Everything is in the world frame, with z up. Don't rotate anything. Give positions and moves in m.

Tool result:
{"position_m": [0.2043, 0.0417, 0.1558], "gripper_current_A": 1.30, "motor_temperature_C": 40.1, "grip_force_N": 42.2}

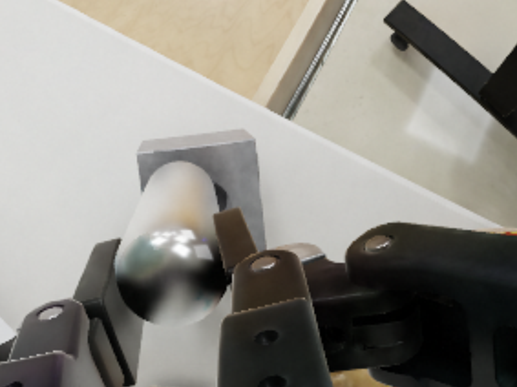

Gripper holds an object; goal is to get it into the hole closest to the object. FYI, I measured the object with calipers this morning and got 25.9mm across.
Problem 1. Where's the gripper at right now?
[0.2043, 0.0417, 0.1558]
